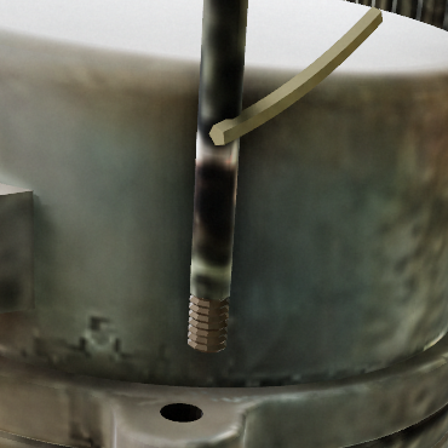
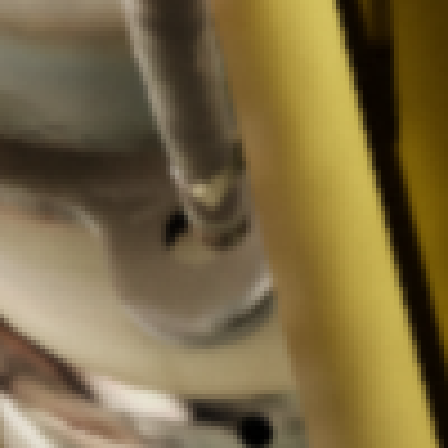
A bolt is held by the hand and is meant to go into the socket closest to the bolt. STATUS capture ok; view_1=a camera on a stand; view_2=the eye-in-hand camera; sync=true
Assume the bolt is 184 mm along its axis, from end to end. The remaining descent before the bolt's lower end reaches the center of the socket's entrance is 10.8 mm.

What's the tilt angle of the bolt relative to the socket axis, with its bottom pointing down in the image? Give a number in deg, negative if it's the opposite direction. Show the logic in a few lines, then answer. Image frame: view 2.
Bottom at (220, 224)
50 mm back along its center line: (184, 83)
If it were straight, that would be at (186, 91)
The difference has a component of 8.5 px up in the image
At about 13.21 px/mm, that's 8.5 / 13.21 = 0.6 mm
Its rear end leans asin(0.6 / 50) = 1° that way, so its bottom points down in the image
So: 1

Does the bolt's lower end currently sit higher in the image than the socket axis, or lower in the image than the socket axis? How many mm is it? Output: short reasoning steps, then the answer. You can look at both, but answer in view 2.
Bottom at (220, 224), socket at (194, 235)
Gap along the axis ≈ 10.8 mm
Pushed straight in, it lands at (226, 245)
Its miss has a component of 9.9 px down in the image
Scale that way ≈ 9.99 px/mm
Offset = 9.9 / 9.99 = 1.0 mm
So: lower, 1.0 mm
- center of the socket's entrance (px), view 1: (181, 412)
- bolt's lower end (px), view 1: (207, 346)
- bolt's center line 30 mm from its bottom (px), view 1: (219, 116)
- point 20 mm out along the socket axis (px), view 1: (187, 275)
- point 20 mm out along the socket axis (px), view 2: (180, 193)
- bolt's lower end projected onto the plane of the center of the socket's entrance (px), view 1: (203, 418)
